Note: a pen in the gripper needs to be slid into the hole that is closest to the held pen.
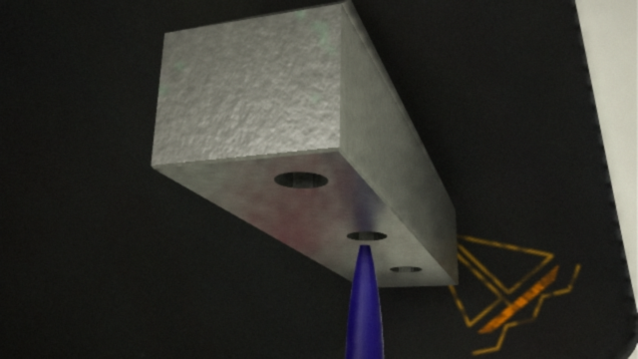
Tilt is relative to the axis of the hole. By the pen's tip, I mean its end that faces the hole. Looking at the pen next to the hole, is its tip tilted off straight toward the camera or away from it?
Its tip is tilted off toward the camera.
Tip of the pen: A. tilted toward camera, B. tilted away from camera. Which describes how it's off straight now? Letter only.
A
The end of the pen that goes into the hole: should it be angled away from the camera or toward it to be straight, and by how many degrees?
Away from the camera, 8°
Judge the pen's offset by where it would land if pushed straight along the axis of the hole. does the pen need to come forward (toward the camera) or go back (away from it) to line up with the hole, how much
forward, 3.6 mm
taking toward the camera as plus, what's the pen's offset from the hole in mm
-3.6 mm
